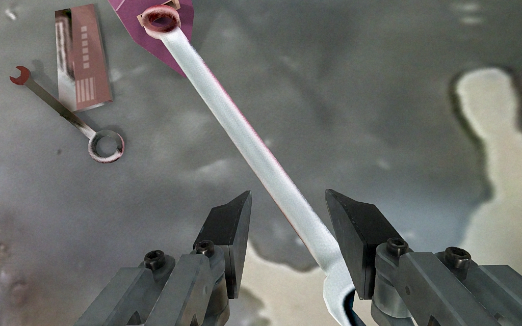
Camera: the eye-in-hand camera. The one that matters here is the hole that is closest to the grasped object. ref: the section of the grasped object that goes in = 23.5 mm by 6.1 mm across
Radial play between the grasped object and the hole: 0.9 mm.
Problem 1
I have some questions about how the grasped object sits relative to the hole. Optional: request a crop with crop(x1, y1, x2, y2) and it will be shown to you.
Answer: crop(80, 0, 240, 160)
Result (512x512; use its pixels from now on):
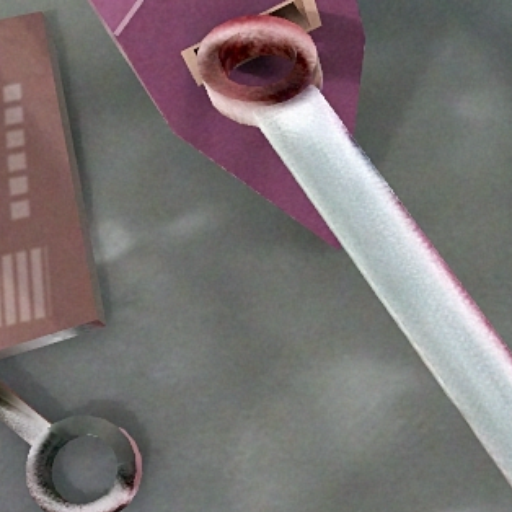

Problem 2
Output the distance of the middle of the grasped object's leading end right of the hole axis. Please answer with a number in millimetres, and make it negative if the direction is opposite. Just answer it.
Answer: -2.8

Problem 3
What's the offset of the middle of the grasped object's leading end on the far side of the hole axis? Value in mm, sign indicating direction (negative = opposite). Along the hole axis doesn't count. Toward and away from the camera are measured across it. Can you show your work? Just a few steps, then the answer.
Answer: Leading end at (234, 33), hole at (254, 38)
Gap along the axis ≈ 1.6 mm
Pushed straight in, it lands at (230, 27)
Its miss has a component of 22.1 px toward the camera
Scale that way ≈ 4.02 px/mm
Offset = 22.1 / 4.02 = 5.5 mm
Answer: -5.5

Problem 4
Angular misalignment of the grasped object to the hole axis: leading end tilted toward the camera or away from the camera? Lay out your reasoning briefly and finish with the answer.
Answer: If it were straight, the grasped object would be seen about 46° from end-on
It's seen about 40° from end-on
Its back end leans 46 - 40 = 6° toward the camera, so its leading end points away from the camera
Answer: away

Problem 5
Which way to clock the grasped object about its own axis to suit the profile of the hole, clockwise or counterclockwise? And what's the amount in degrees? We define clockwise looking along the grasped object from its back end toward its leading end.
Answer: 5° counterclockwise

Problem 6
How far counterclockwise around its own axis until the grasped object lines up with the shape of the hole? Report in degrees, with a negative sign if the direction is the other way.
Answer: 5

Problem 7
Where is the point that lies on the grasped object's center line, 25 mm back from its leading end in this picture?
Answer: (293, 113)

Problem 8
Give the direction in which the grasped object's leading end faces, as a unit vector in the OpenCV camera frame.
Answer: [-0.57, -0.79, 0.24]

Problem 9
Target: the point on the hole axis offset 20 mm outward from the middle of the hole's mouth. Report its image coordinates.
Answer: (301, 107)

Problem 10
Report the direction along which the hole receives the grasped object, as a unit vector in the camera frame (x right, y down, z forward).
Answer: [-0.56, -0.82, 0.14]

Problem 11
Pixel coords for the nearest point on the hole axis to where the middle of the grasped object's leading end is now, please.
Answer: (257, 43)

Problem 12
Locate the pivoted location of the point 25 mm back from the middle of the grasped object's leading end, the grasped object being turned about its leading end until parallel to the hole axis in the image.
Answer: (296, 123)
